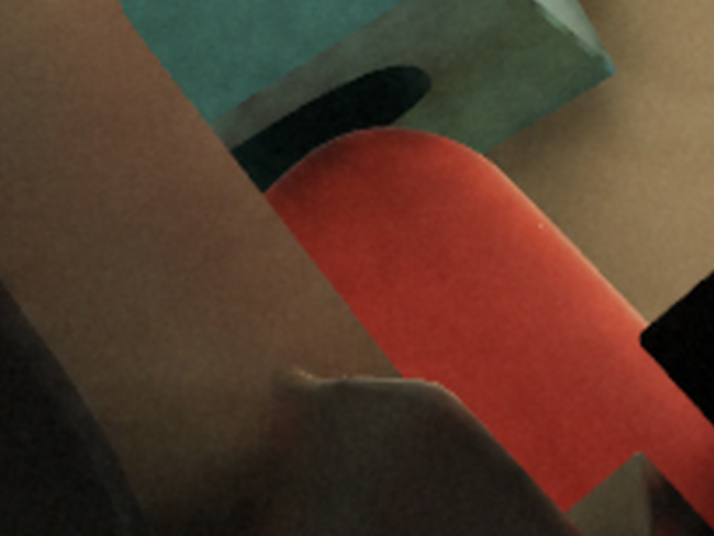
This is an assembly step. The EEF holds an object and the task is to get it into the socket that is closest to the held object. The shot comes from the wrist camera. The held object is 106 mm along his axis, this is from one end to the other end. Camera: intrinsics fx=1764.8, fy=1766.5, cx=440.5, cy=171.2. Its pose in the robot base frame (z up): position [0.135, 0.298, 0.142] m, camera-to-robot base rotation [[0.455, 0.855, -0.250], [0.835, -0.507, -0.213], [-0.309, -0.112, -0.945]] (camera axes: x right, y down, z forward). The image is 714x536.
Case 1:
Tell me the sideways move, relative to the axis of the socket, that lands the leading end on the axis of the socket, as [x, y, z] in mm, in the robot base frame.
[0.0, -0.3, 2.1]
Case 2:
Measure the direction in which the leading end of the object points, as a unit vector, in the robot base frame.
[-0.98, -0.19, -0.07]
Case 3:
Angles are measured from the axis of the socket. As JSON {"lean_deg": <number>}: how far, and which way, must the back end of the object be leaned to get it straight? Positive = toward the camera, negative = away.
{"lean_deg": -7}
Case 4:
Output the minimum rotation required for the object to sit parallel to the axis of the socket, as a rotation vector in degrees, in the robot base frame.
[0, 4, -11]
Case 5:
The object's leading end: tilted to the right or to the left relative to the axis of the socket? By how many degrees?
left, 9°
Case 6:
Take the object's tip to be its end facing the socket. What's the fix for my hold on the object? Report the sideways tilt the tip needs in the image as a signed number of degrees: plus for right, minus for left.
9°
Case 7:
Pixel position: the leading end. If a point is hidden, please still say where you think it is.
[303, 178]
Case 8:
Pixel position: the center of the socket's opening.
[282, 157]
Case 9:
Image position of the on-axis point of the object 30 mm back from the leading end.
[465, 393]
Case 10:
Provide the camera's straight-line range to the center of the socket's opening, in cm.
19.1 cm
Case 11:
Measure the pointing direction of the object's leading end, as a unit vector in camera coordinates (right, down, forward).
[-0.58, -0.73, 0.35]
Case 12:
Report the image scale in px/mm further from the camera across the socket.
2.8
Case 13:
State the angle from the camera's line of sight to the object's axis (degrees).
67°
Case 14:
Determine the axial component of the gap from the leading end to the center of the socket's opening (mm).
2.6 mm
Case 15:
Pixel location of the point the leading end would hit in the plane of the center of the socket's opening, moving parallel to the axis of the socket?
[292, 157]
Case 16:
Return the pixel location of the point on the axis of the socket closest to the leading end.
[292, 177]
